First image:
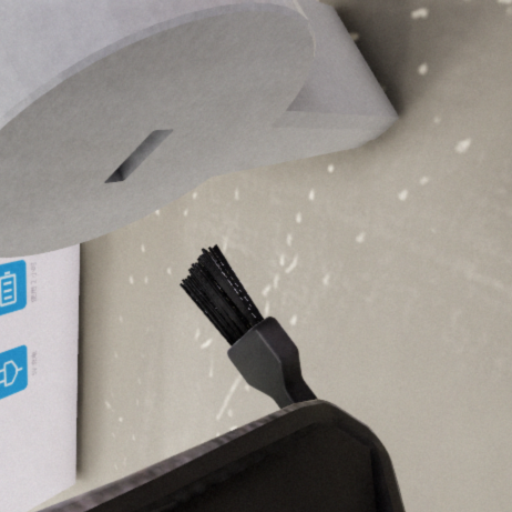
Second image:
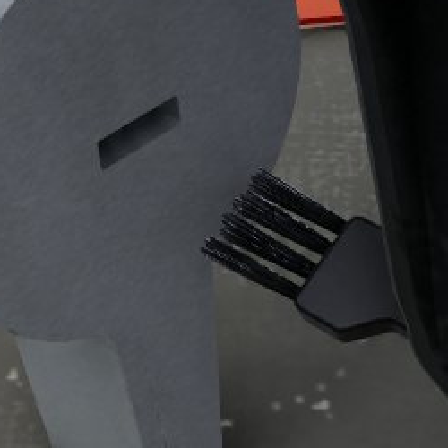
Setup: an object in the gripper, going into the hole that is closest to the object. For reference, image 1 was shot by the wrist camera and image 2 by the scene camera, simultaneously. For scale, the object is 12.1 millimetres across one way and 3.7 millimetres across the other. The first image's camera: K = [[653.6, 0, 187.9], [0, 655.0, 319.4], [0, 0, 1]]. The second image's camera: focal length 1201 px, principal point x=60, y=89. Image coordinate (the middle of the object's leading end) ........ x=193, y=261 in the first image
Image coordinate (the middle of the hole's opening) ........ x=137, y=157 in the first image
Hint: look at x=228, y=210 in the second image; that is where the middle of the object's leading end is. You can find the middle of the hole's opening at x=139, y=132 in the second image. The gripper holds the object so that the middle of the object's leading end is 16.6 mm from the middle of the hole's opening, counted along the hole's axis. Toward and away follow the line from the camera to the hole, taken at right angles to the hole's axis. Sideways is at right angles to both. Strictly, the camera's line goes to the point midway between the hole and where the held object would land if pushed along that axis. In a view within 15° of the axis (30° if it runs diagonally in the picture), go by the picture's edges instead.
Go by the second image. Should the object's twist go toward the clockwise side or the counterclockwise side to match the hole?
clockwise
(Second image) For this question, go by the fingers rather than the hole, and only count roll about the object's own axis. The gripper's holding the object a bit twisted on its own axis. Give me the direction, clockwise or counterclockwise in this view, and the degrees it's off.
Counterclockwise, 26°
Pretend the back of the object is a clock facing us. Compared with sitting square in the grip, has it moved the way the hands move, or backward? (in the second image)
It has moved backward, 26°.
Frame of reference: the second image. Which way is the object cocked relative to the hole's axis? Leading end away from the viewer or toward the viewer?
Toward
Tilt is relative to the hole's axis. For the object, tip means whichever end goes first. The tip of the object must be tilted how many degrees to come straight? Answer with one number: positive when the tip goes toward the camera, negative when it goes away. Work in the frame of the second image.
-8°
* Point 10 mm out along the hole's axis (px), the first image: x=170, y=217
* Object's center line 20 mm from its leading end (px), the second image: x=384, y=296
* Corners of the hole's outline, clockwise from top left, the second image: x=96, y=142, x=177, y=93, x=180, y=123, x=101, y=171
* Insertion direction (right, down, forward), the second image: [-0.61, -0.35, 0.71]
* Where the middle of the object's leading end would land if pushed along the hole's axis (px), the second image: x=131, y=152
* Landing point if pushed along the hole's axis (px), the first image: x=140, y=163
